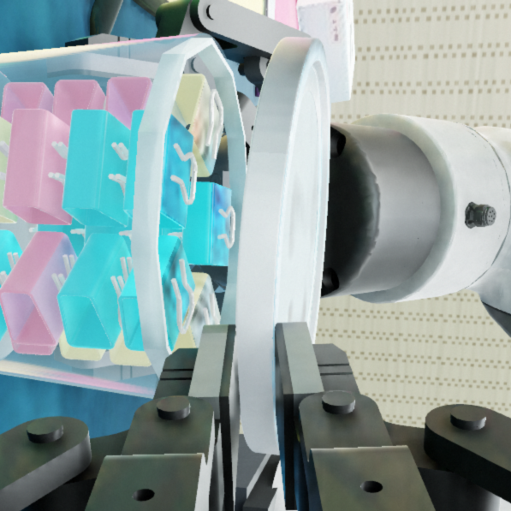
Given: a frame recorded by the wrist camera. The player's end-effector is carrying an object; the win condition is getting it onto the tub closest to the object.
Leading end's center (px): [277, 250]
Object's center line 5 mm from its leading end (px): [296, 252]
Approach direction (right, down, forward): [-0.98, -0.06, 0.18]
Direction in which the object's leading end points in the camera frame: [-0.98, -0.09, 0.15]
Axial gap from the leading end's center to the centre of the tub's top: 19 mm
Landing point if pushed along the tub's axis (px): [205, 247]
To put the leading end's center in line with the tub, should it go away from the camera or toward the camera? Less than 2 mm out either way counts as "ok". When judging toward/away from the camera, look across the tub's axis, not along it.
Away
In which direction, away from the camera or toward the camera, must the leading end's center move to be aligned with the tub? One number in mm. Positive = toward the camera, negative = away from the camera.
-7
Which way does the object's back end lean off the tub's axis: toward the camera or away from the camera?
Away
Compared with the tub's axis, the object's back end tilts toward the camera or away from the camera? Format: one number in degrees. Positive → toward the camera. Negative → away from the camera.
-2
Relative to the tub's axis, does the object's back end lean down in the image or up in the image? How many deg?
Down, 2 deg
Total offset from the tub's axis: 10 mm
